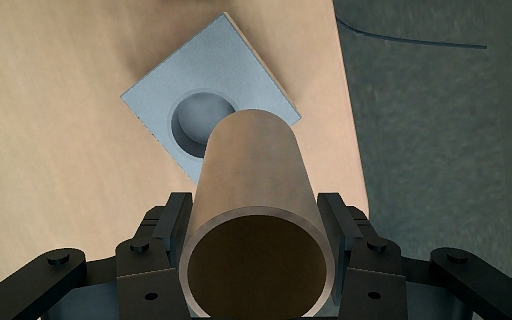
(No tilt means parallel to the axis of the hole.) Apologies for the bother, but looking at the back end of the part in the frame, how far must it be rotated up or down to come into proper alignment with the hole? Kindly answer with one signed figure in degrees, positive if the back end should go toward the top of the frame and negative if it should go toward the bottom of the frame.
+4°
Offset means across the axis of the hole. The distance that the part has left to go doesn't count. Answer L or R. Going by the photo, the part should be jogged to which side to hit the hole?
L
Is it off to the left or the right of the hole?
right
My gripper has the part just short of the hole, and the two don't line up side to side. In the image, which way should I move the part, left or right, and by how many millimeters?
Left, 31 mm
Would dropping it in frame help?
Yes
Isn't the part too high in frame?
Yes
